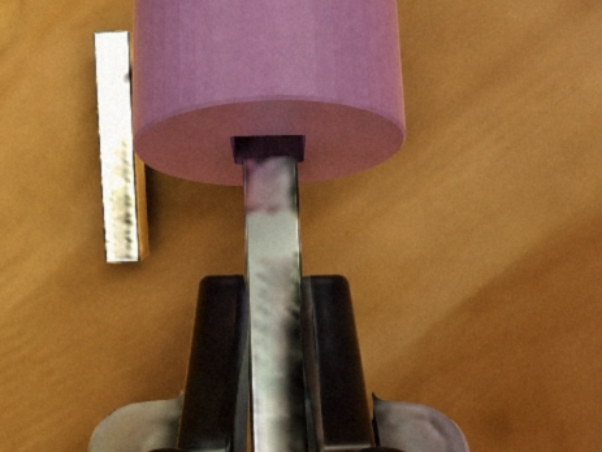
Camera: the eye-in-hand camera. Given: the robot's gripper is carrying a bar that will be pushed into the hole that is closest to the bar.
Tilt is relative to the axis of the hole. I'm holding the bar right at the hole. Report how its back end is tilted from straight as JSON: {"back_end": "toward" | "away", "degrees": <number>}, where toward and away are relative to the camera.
{"back_end": "toward", "degrees": 2}
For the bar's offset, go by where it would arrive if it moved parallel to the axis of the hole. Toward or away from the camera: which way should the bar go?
Toward the camera
